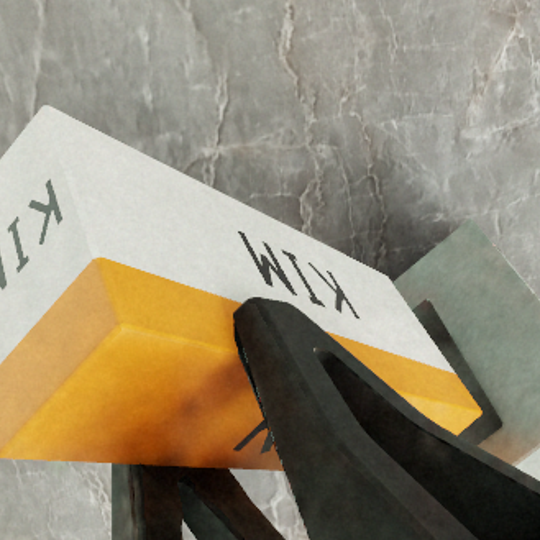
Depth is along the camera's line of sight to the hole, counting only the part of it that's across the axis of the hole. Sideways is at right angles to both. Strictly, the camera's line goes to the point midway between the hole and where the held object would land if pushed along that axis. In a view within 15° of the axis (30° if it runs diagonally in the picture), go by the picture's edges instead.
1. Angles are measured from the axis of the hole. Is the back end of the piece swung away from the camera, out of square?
No
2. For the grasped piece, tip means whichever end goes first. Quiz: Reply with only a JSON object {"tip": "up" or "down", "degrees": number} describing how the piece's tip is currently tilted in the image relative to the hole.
{"tip": "up", "degrees": 11.4}
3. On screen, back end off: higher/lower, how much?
Lower, 11.4°
